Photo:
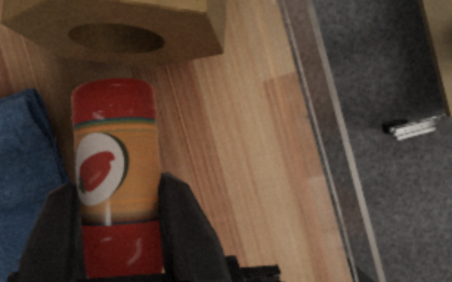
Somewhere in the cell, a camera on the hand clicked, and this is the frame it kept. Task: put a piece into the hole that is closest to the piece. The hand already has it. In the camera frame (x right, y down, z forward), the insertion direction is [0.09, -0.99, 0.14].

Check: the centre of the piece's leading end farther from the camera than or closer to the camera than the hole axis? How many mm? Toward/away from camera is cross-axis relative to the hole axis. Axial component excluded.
16 mm farther
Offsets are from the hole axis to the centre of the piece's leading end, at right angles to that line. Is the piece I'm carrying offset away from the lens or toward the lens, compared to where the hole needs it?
It's offset away from the lens.
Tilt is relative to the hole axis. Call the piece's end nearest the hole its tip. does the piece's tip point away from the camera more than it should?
yes
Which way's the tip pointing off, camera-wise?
Away from the camera.
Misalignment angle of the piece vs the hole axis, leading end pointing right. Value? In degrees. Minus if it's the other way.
-9.0
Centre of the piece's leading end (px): (112, 86)
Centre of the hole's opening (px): (116, 40)
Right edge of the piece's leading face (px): (151, 83)
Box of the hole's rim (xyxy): [68, 23, 165, 53]
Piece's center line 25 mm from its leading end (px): (116, 147)
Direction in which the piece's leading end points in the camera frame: [-0.07, -0.98, 0.18]
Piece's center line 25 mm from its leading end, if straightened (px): (106, 147)
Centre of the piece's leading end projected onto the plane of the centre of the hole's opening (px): (115, 51)
